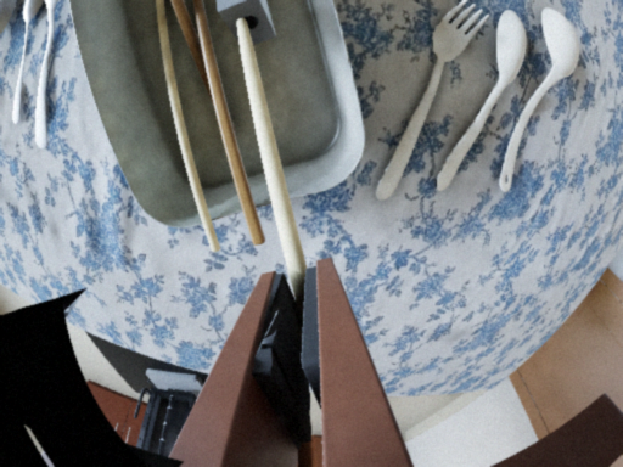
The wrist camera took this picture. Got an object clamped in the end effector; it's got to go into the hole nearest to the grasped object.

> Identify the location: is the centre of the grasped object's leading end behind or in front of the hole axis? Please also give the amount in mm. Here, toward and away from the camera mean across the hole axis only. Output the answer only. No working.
In front, 3 mm
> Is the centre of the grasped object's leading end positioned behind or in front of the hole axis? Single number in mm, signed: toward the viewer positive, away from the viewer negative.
3
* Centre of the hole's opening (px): (249, 22)
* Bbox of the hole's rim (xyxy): [239, 15, 258, 29]
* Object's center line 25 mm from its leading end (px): (250, 64)
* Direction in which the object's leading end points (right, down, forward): [-0.24, -0.97, 0.04]
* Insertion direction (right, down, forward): [-0.24, -0.97, 0.04]
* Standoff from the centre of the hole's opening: 1 mm
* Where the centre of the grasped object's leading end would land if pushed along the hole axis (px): (241, 19)
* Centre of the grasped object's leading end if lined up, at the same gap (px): (249, 24)
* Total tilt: 0 deg
